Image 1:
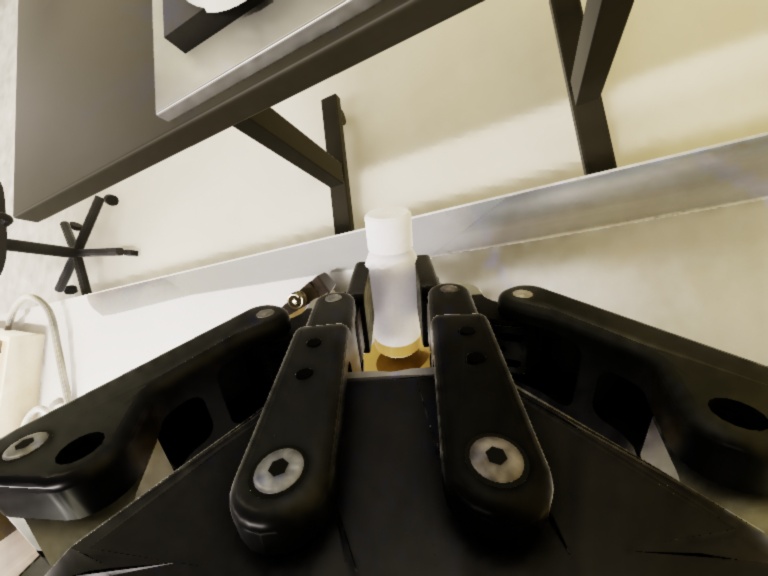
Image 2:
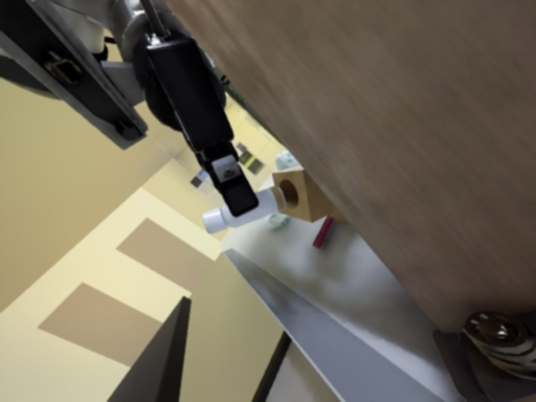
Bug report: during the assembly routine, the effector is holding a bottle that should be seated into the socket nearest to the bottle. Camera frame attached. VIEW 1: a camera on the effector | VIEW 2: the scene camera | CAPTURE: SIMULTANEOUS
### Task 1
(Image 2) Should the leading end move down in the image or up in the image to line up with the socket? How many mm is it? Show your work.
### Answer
Leading end at (281, 197), socket at (288, 194)
Gap along the axis ≈ 7.0 mm
Pushed straight in, it lands at (287, 194)
Its miss has a component of 0.1 px down in the image
Scale that way ≈ 1.17 px/mm
Offset = 0.1 / 1.17 = 0.1 mm
Final answer: Up, 0.1 mm
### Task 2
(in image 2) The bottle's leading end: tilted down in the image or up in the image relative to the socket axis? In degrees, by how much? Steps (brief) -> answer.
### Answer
Leading end at (281, 197)
50 mm back along its center line: (223, 218)
If it were straight, that would be at (223, 217)
The difference has a component of 0.6 px down in the image
At about 1.35 px/mm, that's 0.6 / 1.35 = 0.4 mm
Its tail end leans asin(0.4 / 50) = 0° that way
Final answer: 0 degrees
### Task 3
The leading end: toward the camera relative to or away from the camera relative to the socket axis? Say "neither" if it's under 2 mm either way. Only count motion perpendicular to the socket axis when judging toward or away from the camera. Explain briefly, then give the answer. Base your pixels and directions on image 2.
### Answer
Image 2: leading end at (281, 197), socket at (288, 194)
Image 1: leading end at (398, 345), socket at (402, 356)
Let g be the gap along the axis, d the offset away from image 2's camera, and s the offset downward in image 2
s ≈ 0.1 mm
In image 2 it looks 6.0 mm out along the axis: 0.84 g + 0.55 d = 6.0
In image 1 it looks 0.2 mm across the axis (right is positive): 0.88 d + 0.48 s = 0.2
Solving: g = 7.0 mm, d = 0.2 mm
Final answer: neither
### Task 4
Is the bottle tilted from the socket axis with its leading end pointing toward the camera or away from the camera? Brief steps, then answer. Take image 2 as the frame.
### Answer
If it were straight, the bottle would be seen about 59° from end-on
It's seen about 75° from end-on
Its tail end leans 75 - 59 = 16° away from the camera, so its leading end points toward the camera
Final answer: Toward
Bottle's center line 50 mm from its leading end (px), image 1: (390, 245)
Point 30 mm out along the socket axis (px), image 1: (381, 304)
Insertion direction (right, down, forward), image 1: [0.34, 0.85, 0.40]
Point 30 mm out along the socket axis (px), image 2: (257, 205)
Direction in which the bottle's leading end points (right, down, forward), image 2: [0.93, -0.33, 0.18]
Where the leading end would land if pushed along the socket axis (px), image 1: (403, 356)
